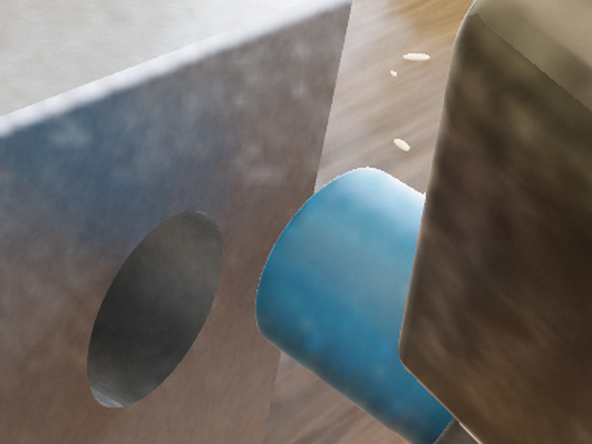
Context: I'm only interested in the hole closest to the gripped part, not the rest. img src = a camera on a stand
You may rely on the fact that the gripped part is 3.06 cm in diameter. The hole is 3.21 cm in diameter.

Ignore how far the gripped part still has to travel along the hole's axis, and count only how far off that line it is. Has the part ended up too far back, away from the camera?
Yes

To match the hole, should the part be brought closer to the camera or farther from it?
Closer

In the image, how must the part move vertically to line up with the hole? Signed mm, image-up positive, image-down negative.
-18 mm

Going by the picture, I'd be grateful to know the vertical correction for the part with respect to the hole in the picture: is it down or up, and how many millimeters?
Down, 18 mm

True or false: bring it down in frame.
True

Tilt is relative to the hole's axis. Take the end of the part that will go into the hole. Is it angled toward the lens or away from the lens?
Away from the lens

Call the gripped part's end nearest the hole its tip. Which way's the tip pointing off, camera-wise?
Away from the camera.

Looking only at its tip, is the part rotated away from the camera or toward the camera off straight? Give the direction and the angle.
Away from the camera, 6°

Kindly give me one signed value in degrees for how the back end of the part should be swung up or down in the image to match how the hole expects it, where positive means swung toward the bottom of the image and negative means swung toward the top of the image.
-8°

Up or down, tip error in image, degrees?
Up 8°
